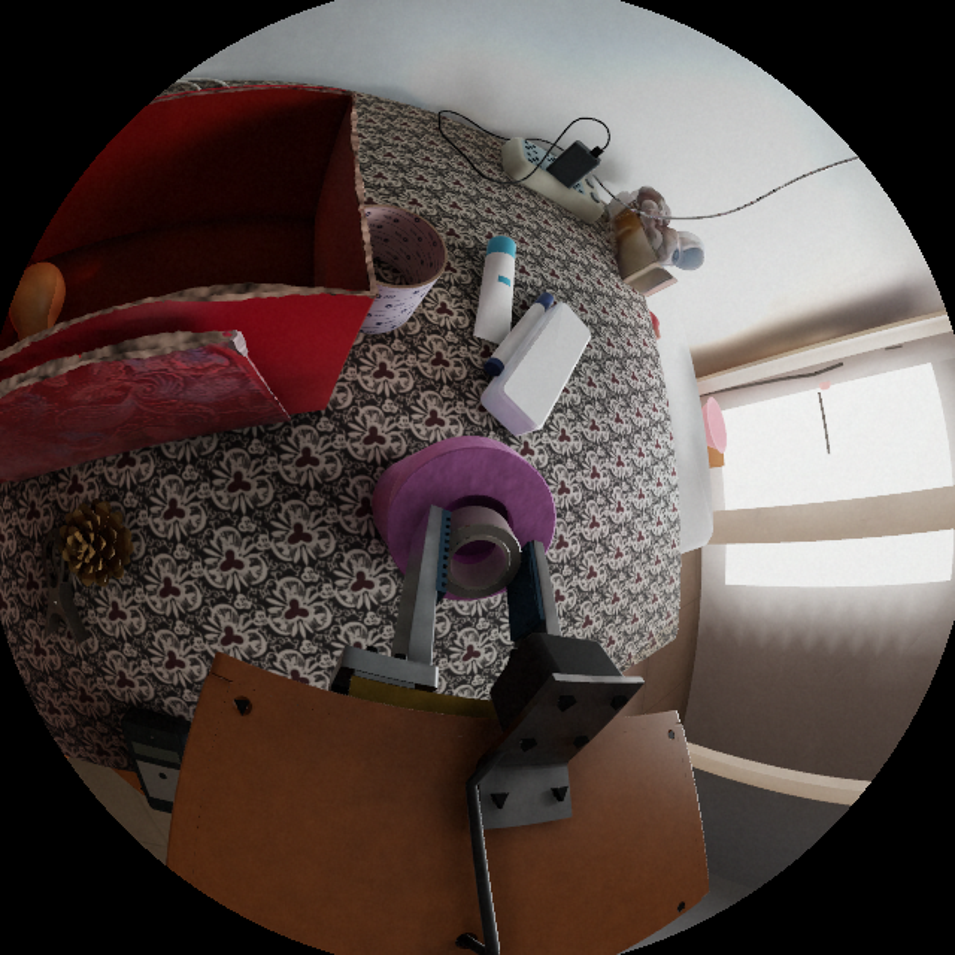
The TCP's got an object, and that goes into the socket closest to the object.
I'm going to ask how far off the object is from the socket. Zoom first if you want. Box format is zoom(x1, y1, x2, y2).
zoom(400, 460, 550, 610)
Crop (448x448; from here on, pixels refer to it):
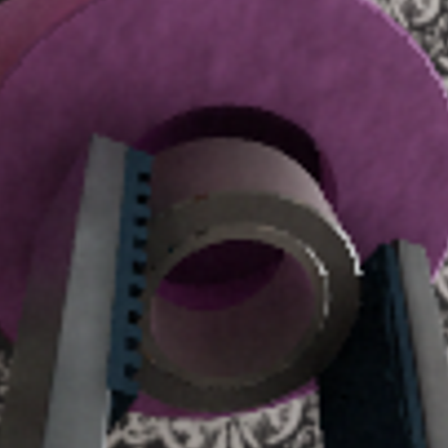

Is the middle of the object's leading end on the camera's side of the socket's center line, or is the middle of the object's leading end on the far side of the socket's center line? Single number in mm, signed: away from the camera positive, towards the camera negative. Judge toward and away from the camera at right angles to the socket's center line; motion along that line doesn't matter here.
2.3

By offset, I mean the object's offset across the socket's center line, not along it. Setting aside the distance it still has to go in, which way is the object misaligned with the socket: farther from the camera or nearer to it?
Farther

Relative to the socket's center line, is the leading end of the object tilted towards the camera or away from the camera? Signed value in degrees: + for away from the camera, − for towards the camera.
-0.5

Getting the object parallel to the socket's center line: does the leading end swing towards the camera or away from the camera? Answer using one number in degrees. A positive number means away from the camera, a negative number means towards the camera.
0.5

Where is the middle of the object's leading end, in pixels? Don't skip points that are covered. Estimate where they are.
(212, 248)

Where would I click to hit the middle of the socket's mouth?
(221, 217)

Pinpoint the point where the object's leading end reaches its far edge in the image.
(245, 340)

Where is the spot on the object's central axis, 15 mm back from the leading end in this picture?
(228, 297)

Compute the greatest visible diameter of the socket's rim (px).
242 px

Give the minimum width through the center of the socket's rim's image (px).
209 px

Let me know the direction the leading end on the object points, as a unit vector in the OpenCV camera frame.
[-0.18, -0.32, 0.93]

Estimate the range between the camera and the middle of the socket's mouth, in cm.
16.9 cm

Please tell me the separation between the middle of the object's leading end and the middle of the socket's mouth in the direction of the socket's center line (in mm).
4.6 mm

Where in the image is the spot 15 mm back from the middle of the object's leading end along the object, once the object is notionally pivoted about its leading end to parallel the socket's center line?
(228, 296)

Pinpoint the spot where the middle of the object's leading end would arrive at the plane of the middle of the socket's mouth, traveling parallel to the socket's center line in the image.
(208, 234)

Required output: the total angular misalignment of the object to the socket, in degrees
0.5°
